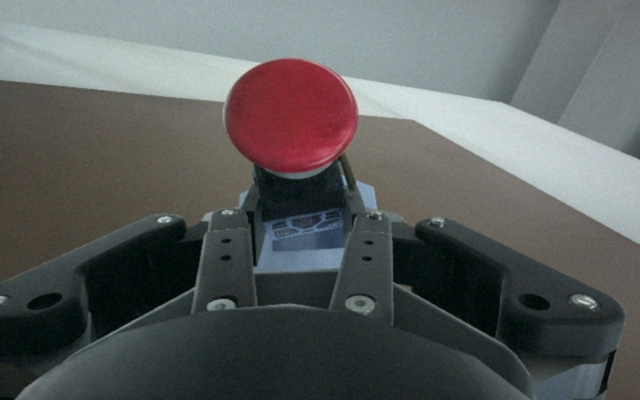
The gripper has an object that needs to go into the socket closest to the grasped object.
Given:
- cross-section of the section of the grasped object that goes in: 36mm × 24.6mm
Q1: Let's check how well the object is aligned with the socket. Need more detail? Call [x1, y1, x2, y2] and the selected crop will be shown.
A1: [130, 0, 460, 330]
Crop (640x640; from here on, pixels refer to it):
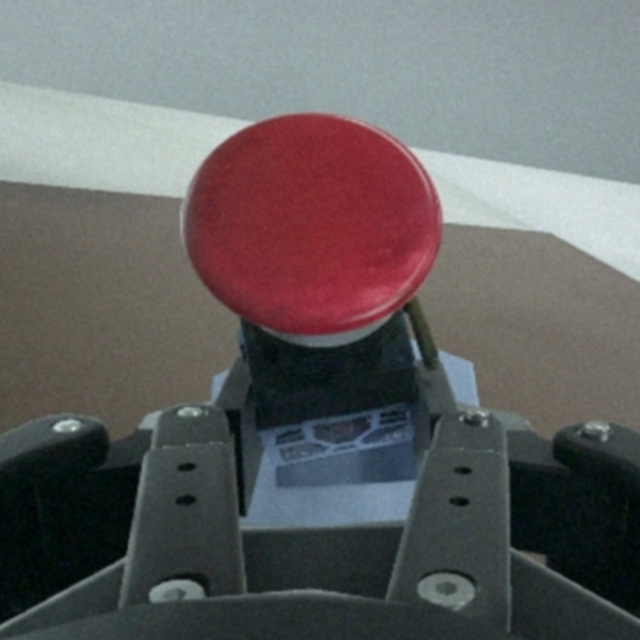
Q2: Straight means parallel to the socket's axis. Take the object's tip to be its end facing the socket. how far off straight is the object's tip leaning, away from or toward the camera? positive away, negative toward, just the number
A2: +10°
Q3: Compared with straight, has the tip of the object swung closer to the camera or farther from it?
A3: farther
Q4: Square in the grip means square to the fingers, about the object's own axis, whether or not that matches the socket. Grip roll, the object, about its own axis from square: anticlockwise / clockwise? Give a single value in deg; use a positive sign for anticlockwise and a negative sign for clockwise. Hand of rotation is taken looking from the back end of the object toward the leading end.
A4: 10
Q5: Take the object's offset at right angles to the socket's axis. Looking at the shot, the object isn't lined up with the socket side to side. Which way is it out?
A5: Left
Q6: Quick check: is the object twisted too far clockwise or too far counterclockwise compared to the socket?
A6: counterclockwise
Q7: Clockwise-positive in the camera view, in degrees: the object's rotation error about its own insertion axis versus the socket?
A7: -9°
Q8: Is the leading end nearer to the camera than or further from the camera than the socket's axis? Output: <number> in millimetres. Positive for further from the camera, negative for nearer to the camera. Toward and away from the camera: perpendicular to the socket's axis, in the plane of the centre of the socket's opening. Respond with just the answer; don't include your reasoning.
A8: -3
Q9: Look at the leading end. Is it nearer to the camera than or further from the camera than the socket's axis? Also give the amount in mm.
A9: Nearer, 3 mm
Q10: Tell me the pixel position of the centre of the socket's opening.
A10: (344, 433)
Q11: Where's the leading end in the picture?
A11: (335, 412)
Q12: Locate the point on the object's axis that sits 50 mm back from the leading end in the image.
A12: (318, 305)
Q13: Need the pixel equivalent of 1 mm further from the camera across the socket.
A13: 3.3
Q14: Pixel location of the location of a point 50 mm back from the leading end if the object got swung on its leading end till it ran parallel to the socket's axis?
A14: (316, 267)
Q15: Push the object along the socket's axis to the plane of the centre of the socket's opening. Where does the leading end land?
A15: (339, 444)
